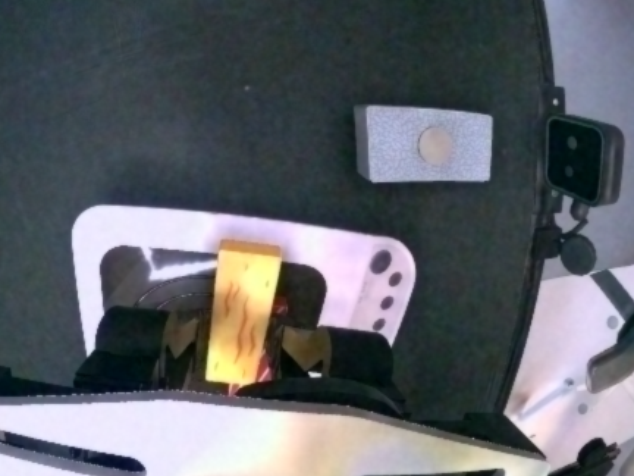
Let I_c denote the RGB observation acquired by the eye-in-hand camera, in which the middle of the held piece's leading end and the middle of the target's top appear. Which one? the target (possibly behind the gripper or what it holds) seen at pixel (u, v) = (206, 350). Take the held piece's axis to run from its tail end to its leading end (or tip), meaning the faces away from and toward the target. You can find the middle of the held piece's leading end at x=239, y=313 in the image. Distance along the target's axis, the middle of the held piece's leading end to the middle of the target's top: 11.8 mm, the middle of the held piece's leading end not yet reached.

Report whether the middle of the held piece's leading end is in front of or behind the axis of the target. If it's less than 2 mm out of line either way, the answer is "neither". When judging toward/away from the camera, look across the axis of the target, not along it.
in front
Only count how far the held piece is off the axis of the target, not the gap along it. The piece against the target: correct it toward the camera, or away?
away
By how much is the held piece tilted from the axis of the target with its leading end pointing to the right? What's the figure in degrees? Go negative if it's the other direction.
0
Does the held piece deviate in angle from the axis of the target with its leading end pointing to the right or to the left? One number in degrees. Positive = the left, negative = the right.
0
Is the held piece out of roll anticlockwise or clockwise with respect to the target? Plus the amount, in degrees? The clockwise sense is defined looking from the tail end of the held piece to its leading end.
0°
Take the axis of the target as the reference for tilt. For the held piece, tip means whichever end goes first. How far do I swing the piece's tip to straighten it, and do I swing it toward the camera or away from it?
5°, away from the camera
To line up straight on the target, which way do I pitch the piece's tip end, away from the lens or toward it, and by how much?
Away from the lens, 5°
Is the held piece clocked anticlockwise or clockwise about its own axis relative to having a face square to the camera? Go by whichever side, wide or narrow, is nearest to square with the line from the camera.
clockwise
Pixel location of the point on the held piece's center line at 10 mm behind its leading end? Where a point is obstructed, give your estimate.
x=238, y=326
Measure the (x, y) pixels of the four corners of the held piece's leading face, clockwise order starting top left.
x=219, y=237, x=281, y=245, x=254, y=371, x=207, y=365
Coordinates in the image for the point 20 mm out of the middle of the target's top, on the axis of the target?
x=203, y=375
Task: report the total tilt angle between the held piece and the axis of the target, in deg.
5°
